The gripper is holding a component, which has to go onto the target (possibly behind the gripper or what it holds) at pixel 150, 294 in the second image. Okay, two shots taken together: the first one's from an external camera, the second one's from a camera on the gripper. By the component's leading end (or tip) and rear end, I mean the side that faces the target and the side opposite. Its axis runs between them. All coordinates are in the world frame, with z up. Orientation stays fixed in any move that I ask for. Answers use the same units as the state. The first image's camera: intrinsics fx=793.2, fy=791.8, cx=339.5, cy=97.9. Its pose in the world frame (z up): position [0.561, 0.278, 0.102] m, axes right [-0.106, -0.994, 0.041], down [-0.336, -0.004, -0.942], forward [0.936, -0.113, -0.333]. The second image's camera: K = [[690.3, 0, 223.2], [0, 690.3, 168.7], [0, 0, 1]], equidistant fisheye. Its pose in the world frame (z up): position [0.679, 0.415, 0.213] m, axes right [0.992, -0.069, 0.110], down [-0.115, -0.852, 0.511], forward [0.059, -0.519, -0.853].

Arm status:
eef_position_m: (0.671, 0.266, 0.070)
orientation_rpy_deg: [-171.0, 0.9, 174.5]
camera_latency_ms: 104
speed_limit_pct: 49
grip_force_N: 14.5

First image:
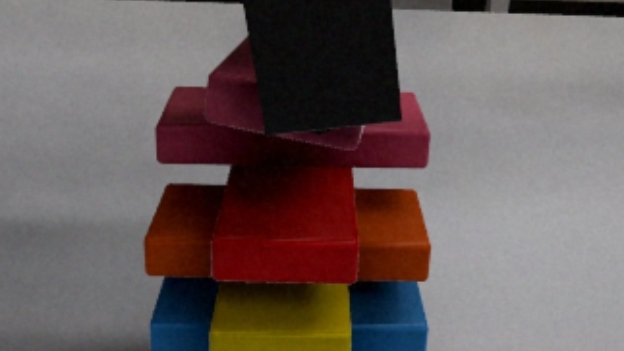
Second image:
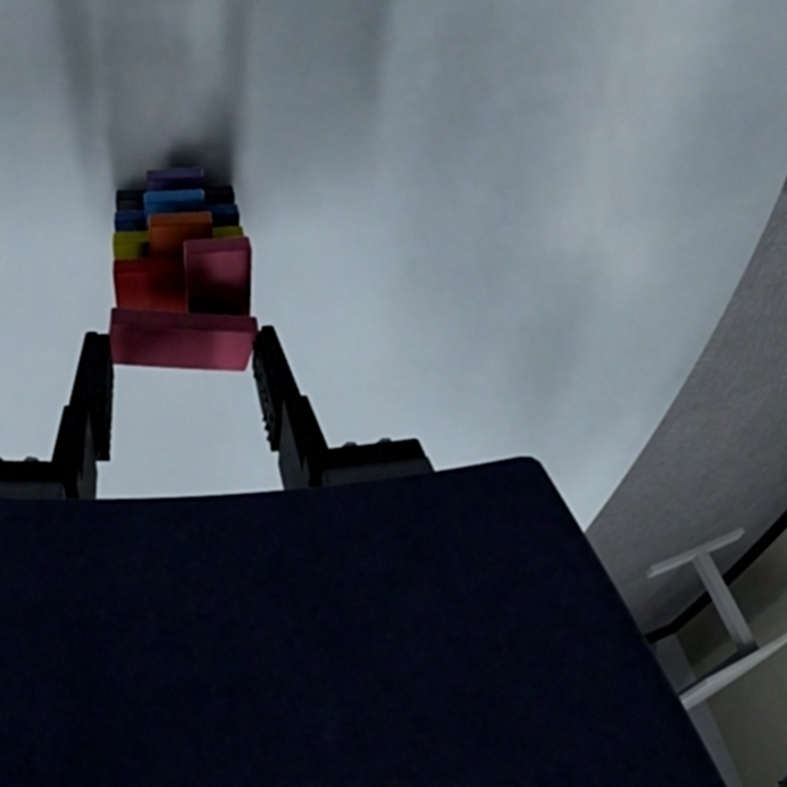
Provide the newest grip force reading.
14.5 N

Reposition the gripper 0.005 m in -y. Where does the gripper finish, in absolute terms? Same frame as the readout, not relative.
(0.671, 0.261, 0.070)

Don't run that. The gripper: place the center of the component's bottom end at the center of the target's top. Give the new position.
(0.663, 0.269, 0.055)
